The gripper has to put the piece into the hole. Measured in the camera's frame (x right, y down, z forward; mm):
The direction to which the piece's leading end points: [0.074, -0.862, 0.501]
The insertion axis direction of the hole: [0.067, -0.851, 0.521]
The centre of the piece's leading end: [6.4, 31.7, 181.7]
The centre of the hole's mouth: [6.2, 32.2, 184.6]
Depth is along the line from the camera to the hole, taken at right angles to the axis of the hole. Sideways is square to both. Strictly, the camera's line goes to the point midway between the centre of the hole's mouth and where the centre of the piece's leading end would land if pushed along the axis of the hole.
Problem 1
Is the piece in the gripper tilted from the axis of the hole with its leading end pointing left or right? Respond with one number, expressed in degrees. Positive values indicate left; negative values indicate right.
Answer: 0
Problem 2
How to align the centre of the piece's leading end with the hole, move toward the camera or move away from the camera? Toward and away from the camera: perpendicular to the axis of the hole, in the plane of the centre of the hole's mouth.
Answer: away
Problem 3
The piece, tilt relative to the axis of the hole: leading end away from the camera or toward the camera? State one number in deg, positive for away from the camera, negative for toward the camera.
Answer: -1
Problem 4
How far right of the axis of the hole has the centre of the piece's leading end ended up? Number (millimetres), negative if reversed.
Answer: 0.2
